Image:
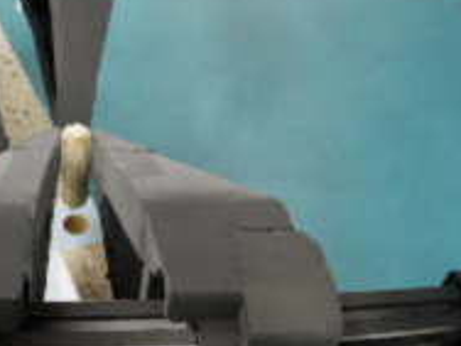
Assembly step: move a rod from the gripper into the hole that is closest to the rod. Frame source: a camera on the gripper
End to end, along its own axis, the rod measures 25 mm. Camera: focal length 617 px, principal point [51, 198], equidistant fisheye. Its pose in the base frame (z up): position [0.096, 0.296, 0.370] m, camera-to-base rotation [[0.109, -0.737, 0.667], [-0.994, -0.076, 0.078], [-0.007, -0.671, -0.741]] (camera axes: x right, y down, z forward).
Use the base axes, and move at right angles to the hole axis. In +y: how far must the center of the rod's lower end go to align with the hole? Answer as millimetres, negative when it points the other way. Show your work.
Move right ≈ 0.6 mm, along [0.06, -1.00, 0.00]
Move away from the camera ≈ -0.7 mm, along [1.00, 0.06, 0.00]
y: 0.6 × -1.0 + -0.7 × 0.06 = -0.6 mm
So: -0.6
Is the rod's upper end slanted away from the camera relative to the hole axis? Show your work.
Lower end at [74, 201]
20 mm back along its center line: [76, 145]
If it were straight, that would be at [76, 151]
The difference has a component of 6.2 px away from the camera
At about 2.54 px/mm, that's 6.2 / 2.54 = 2.4 mm
Its upper end leans asin(2.4 / 20) = 7° that way, so its lower end points toward the camera
So: yes
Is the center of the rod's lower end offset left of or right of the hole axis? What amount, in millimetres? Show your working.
Lower end at [74, 201], hole at [75, 224]
Gap along the axis ≈ 9.7 mm
Pushed straight in, it lands at [73, 222]
Its miss has a component of 1.8 px left
Scale that way ≈ 3.3 px/mm
Offset = 1.8 / 3.3 = 0.5 mm
So: left, 0.5 mm
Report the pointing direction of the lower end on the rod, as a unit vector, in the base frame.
[-0.12, -0.01, -0.99]
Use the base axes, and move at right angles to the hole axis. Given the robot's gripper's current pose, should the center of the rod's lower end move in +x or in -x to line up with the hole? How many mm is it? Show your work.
Move right ≈ 0.6 mm, along [0.06, -1.00, 0.00]
Move away from the camera ≈ -0.7 mm, along [1.00, 0.06, 0.00]
x: 0.6 × 0.06 + -0.7 × 1.0 = -0.7 mm
So: -x, 0.7 mm
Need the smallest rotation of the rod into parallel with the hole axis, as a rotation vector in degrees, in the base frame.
[1, -7, 0]
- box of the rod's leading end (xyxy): [60, 192, 88, 210]
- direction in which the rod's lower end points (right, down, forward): [0.00, 0.76, 0.65]
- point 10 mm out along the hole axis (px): [76, 202]
